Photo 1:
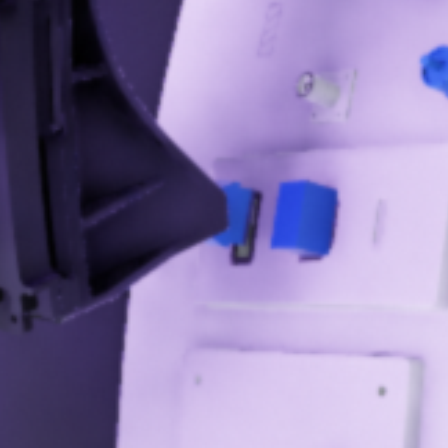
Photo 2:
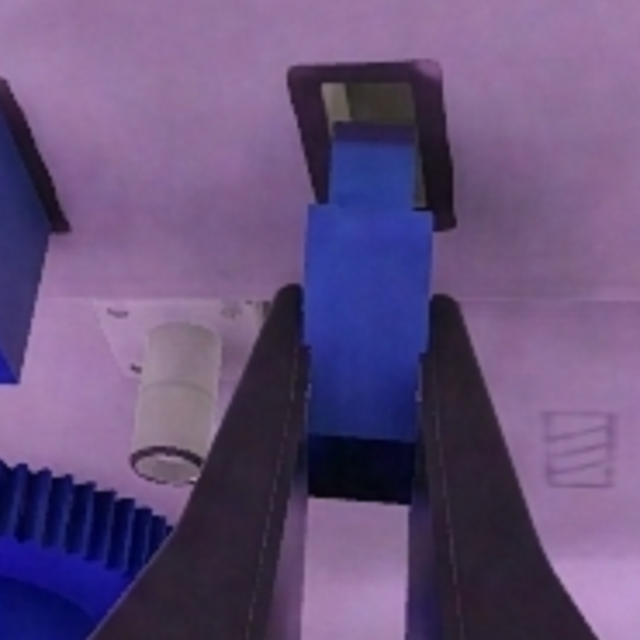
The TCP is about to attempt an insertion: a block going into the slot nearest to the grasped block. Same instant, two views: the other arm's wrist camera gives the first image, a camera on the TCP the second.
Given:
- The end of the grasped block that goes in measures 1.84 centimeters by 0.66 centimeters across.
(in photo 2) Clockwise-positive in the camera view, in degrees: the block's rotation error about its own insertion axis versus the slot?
7°
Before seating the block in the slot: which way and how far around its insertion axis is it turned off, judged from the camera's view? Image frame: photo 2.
clockwise 7°
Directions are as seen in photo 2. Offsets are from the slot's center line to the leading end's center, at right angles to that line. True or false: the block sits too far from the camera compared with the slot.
True
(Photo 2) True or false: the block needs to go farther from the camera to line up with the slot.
False
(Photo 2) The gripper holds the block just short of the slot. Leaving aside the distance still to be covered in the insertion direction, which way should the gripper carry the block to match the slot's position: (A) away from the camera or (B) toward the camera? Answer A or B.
B
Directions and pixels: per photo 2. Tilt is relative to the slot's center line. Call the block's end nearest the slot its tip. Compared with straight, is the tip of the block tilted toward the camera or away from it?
The tip is tilted 4° away from the camera.
